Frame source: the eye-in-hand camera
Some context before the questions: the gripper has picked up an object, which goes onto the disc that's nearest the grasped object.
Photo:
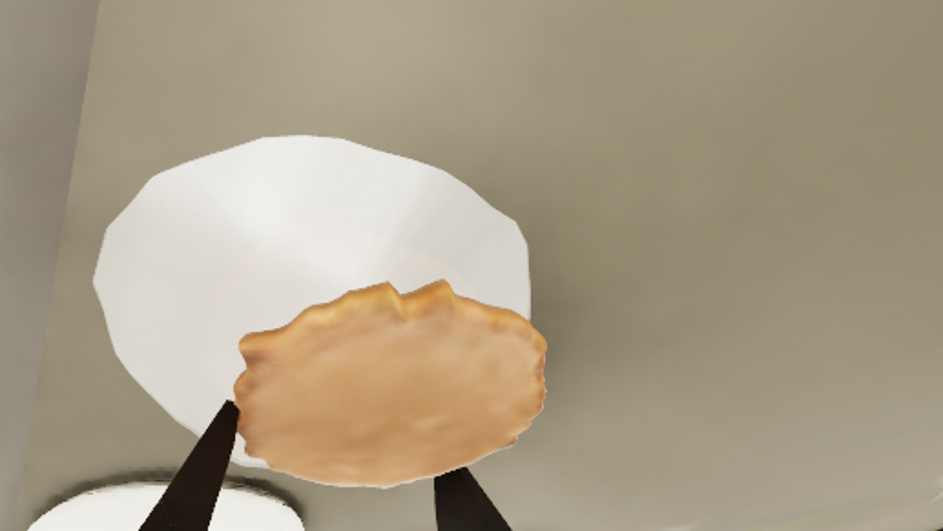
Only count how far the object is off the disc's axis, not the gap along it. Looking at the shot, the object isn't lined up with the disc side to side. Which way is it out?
Right

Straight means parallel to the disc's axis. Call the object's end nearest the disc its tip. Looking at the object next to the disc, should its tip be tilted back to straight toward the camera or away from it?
Its tip should be tilted back away from the camera.

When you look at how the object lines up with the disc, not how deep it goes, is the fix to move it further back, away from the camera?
No

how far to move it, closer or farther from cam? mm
closer, 5.3 mm

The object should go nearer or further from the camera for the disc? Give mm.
Nearer, 5.3 mm.

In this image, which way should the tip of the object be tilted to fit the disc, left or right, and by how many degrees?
Left, 2 degrees
